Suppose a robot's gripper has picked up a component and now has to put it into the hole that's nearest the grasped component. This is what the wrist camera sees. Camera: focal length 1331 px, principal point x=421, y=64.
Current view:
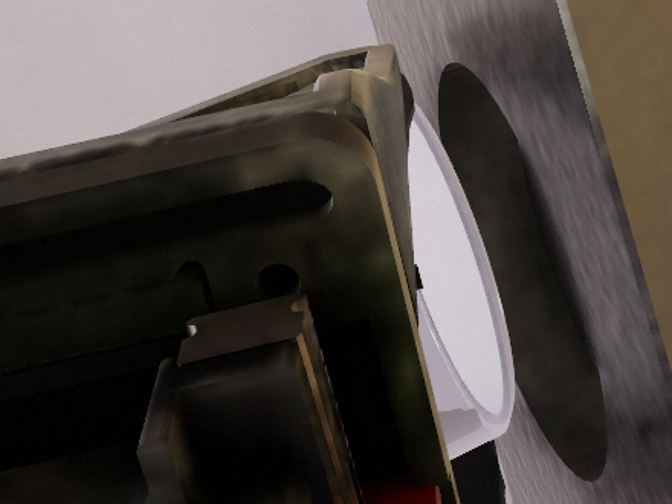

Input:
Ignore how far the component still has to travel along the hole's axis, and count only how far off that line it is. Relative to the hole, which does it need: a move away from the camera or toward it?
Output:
toward

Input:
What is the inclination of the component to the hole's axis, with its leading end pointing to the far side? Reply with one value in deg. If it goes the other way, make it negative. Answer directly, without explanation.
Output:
2

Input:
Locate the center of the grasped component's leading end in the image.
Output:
x=445, y=252

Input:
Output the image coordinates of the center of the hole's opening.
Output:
x=513, y=268

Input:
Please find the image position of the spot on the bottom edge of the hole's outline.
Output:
x=585, y=481

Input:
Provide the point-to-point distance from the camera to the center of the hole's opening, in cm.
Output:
17.5 cm

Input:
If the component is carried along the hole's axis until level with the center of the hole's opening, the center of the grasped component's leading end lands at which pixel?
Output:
x=472, y=243
